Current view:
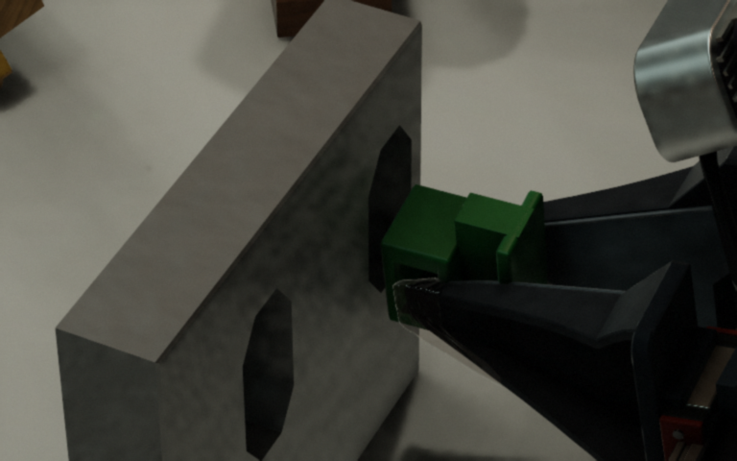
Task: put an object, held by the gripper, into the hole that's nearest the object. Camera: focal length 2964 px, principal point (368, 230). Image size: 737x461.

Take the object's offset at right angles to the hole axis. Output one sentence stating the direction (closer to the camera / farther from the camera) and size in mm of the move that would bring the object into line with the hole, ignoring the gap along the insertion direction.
Move it 4 mm closer to the camera.

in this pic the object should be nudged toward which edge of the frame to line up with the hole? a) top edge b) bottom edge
a

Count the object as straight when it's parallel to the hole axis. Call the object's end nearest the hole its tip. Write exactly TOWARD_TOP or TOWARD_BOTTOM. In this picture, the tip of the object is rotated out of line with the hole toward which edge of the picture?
TOWARD_BOTTOM

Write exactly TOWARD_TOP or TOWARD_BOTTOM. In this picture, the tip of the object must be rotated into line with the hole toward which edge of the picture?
TOWARD_TOP

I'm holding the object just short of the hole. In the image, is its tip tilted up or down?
Down

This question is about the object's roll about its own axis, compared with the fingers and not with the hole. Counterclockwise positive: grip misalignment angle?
+6°

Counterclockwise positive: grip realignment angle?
-6°

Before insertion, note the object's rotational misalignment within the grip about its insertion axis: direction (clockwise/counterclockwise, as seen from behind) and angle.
Counterclockwise, 6°
